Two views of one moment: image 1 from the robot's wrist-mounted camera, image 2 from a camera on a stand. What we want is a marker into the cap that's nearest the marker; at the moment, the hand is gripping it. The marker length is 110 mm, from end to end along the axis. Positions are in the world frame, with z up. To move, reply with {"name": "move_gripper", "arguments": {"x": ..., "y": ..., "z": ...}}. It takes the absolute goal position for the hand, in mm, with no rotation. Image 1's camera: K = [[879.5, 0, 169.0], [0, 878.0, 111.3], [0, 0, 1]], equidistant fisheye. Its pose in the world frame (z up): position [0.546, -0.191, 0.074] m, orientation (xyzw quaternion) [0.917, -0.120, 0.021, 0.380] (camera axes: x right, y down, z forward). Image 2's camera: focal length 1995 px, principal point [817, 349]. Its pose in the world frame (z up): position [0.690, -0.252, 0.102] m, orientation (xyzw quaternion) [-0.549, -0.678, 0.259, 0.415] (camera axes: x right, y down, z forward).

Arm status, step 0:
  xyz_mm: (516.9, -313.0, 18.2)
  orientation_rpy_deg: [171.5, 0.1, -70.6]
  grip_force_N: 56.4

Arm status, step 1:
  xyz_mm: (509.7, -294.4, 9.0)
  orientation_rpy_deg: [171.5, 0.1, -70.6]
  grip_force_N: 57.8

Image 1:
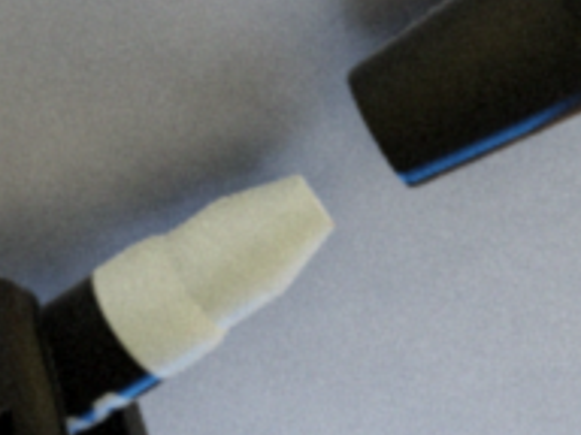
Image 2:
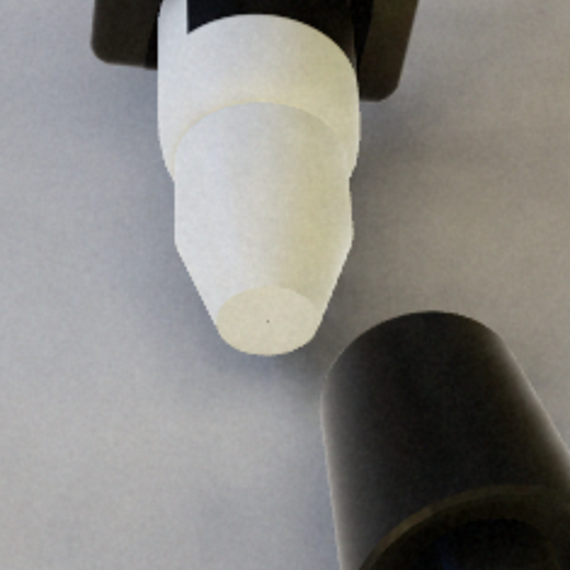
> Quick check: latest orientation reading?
[171.5, 0.1, -70.6]

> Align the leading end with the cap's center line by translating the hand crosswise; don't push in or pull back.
{"name": "move_gripper", "arguments": {"x": 505.9, "y": -285.9, "z": 11.8}}

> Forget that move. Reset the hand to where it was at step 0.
{"name": "move_gripper", "arguments": {"x": 516.9, "y": -313.0, "z": 18.2}}
